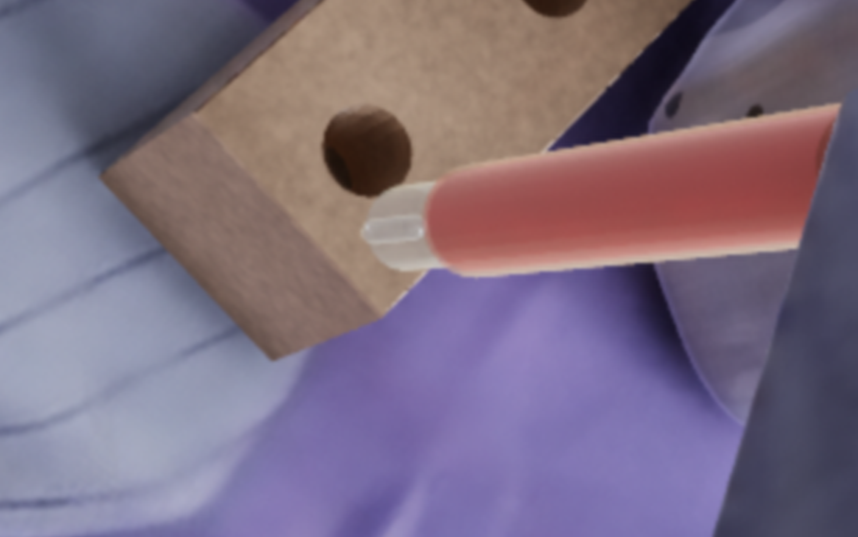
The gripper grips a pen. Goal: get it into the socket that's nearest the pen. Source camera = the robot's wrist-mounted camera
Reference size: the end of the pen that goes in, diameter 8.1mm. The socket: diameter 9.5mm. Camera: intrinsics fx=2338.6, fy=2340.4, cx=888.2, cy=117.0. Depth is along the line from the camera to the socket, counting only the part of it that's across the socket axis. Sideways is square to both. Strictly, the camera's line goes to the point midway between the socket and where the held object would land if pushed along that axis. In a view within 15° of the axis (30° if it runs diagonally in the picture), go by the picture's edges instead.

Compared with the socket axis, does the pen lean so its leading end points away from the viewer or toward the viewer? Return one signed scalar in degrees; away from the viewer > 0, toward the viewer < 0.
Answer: 0

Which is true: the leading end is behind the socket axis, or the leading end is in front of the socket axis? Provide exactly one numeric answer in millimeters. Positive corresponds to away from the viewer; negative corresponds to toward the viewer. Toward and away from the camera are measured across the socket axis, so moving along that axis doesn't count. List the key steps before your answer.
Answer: Leading end at [368, 232], socket at [367, 150]
Gap along the axis ≈ 2.5 mm
Pushed straight in, it lands at [358, 237]
Its miss has a component of 48.9 px toward the viewer
Scale that way ≈ 9.26 px/mm
Offset = 48.9 / 9.26 = 5.3 mm
=> -5.3

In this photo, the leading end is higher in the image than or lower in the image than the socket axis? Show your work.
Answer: Leading end at [368, 232], socket at [367, 150]
Gap along the axis ≈ 2.5 mm
Pushed straight in, it lands at [358, 237]
Its miss has a component of 72.8 px toward the bottom of the picture
Scale that way ≈ 10.08 px/mm
Offset = 72.8 / 10.08 = 7.2 mm
=> lower

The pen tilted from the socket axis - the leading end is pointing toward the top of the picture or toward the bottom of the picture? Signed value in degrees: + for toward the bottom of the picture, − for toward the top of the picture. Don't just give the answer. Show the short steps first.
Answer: Leading end at [368, 232]
50 mm back along its center line: [650, 196]
If it were straight, that would be at [612, 116]
The difference has a component of 88.5 px toward the bottom of the picture
At about 12.28 px/mm, that's 88.5 / 12.28 = 7.2 mm
Its back end leans asin(7.2 / 50) = 8° that way, so its leading end points toward the top of the picture
=> -8
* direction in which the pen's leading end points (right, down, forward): [-0.63, 0.10, 0.77]
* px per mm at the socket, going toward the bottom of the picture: 10.0
